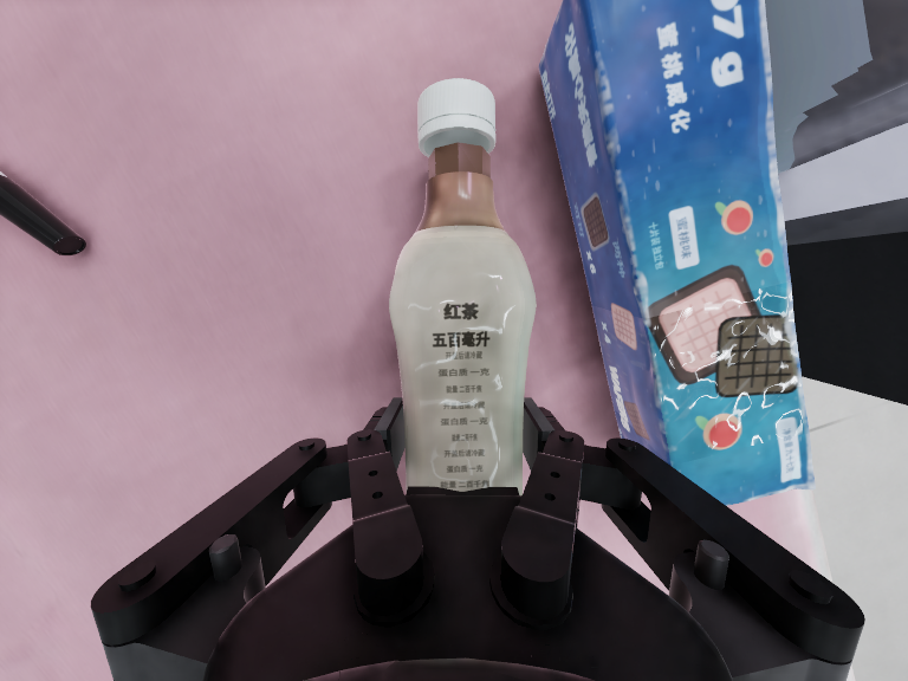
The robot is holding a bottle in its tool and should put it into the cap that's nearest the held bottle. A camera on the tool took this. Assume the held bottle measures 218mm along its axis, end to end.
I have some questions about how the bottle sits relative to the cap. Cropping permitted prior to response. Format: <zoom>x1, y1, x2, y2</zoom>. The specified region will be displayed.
<zoom>310, 80, 580, 350</zoom>
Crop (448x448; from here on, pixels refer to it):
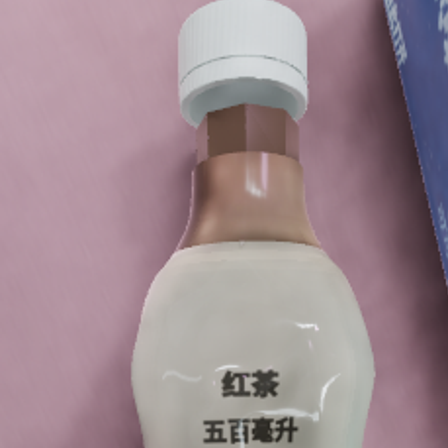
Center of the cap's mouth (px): (243, 111)
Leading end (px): (247, 128)
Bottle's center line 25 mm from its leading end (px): (248, 233)
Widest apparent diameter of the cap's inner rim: 111 px
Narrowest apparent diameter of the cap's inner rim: 52 px
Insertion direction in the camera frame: [-0.02, -0.98, -0.17]
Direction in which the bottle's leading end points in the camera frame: [-0.01, -0.99, -0.16]
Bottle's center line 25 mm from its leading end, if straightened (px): (249, 233)
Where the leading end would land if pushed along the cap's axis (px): (247, 114)
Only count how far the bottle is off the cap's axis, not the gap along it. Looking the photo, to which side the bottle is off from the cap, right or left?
Right
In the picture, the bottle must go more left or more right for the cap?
More left
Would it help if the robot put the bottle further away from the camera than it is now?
No
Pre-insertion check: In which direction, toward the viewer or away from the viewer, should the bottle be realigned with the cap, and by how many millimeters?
Toward the viewer, 2.1 mm
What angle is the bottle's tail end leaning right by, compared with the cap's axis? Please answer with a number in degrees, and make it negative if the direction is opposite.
0
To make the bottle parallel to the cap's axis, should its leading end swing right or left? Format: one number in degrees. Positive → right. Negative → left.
0
